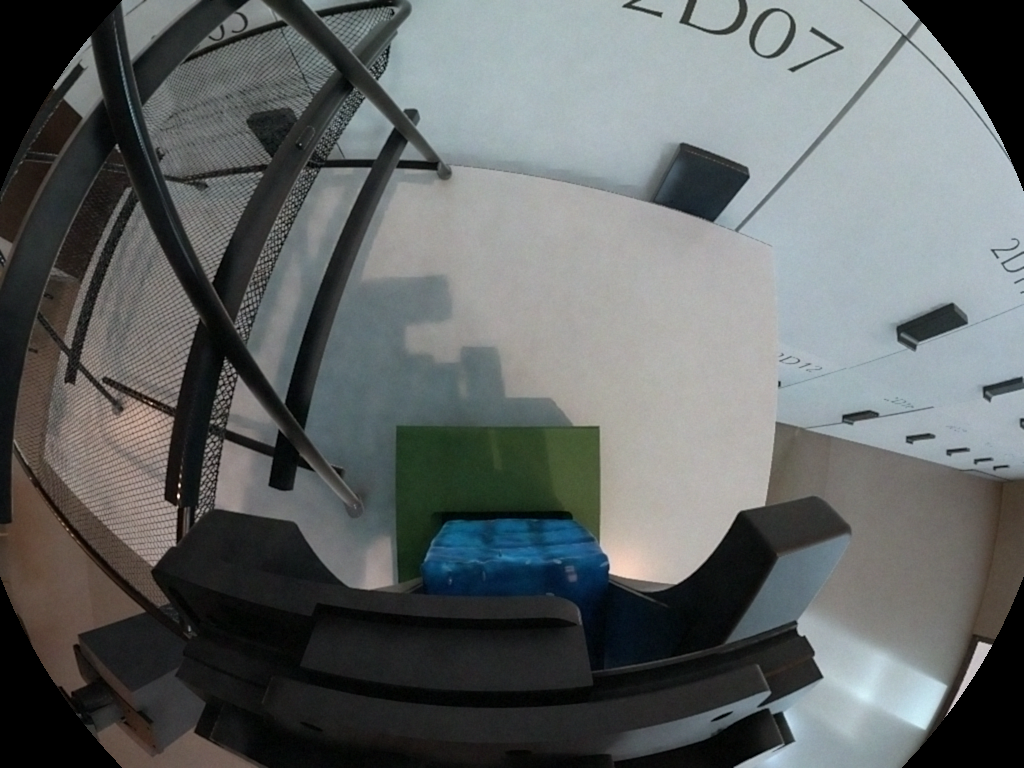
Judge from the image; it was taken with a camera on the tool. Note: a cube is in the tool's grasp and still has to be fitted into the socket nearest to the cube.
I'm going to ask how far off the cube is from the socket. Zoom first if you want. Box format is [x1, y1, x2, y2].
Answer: [380, 450, 630, 700]
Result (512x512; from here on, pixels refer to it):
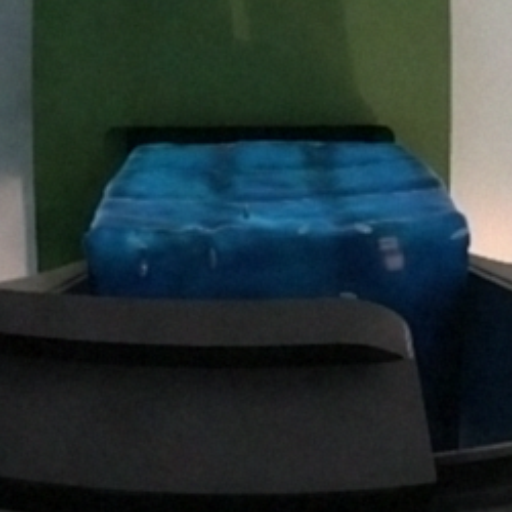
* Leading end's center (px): [271, 261]
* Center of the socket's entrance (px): [249, 257]
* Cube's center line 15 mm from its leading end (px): [272, 285]
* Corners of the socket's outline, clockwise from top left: [103, 122], [394, 123], [389, 370], [112, 369]
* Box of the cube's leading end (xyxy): [134, 135, 404, 368]
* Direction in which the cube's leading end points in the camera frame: [-0.02, 0.15, 0.99]
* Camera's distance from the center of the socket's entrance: 18.7 cm
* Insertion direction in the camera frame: [-0.01, 0.18, 0.98]
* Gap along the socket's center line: 3.4 mm
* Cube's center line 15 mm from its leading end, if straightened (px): [271, 284]
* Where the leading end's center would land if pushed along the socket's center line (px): [271, 257]
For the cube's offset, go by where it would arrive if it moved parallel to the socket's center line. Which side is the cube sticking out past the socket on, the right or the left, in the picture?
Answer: right
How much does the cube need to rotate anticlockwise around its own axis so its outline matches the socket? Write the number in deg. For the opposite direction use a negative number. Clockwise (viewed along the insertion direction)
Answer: -0.8
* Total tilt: 1.6°
